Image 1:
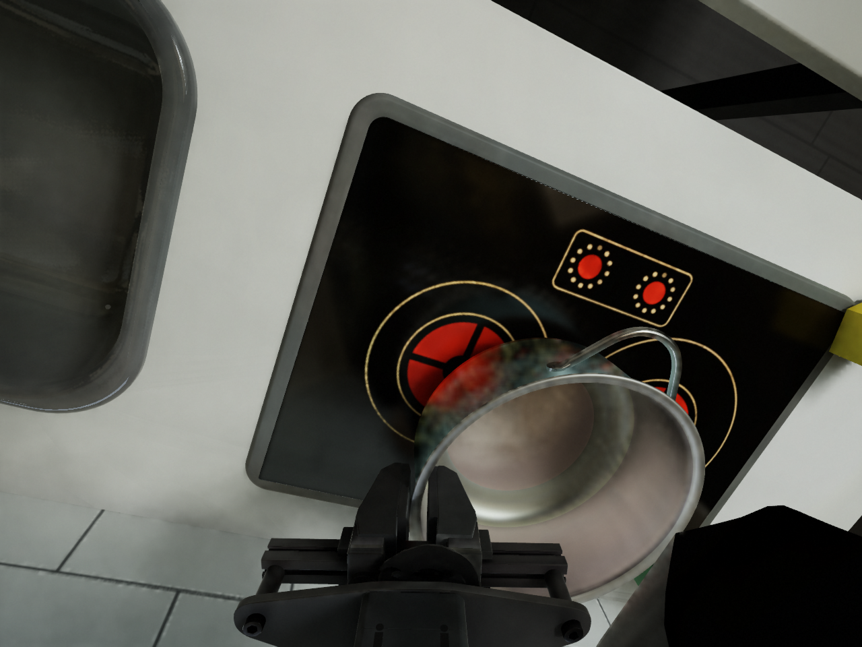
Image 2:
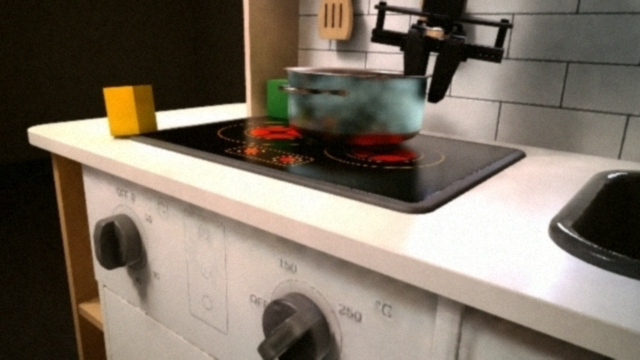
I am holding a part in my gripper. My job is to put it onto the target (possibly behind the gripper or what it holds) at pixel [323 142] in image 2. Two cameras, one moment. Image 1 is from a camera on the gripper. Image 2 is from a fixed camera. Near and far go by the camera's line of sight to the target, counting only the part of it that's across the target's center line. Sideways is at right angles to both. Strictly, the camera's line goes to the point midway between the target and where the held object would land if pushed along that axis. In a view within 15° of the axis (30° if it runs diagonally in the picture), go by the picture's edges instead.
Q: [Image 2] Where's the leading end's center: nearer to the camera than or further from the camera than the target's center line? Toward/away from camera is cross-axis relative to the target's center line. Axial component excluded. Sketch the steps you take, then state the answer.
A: Image 2: leading end at [353, 134], target at [323, 142]
Image 1: leading end at [520, 430], target at [561, 395]
Let g be the gap along the axis, d the offset away from image 2's camera, and s the offset to the right in image 2
s ≈ 25.6 mm
In image 2 it looks 7.1 mm out along the axis: 0.98 g + 0.21 d - 0.01 s = 7.1
In image 1 it looks 1.8 mm out along the axis: 0.62 g + 0.72 d - 0.31 s = 1.8
Solving: g = 5.7 mm, d = 8.7 mm
So: further
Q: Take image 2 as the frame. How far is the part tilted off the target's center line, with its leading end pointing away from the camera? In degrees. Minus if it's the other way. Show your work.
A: If it were straight, the part would be seen about 79° from end-on
It's seen about 80° from end-on
Its back end leans 80 - 79 = 1° further from the camera, so its leading end points nearer to the camera
So: -1
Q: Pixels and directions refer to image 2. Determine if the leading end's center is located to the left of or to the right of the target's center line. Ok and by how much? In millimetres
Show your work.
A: Leading end at [353, 134], target at [323, 142]
Gap along the axis ≈ 5.5 mm
Pushed straight on, it lands at [353, 141]
Its miss has a component of 30.3 px to the right
Scale that way ≈ 1.18 px/mm
Offset = 30.3 / 1.18 = 25.7 mm
So: right, 25.7 mm
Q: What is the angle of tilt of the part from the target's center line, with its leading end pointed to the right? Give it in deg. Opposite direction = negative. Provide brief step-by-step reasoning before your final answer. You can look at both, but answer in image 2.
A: Leading end at [353, 134]
50 mm back along its center line: [357, 74]
If it were straight, that would be at [356, 74]
The difference has a component of 0.6 px to the right
At about 1.22 px/mm, that's 0.6 / 1.22 = 0.5 mm
Its back end leans asin(0.5 / 50) = 1° that way, so its leading end points to the left
So: -1
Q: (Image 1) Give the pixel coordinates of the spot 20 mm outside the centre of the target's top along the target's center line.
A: [578, 417]
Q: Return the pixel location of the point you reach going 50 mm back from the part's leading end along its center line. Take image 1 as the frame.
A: [558, 503]
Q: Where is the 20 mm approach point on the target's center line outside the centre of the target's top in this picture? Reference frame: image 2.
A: [323, 118]
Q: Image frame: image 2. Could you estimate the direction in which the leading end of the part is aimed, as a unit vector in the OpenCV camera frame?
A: [-0.04, 0.96, 0.27]
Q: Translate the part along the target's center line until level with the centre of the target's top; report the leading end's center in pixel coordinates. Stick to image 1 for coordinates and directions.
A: [517, 423]
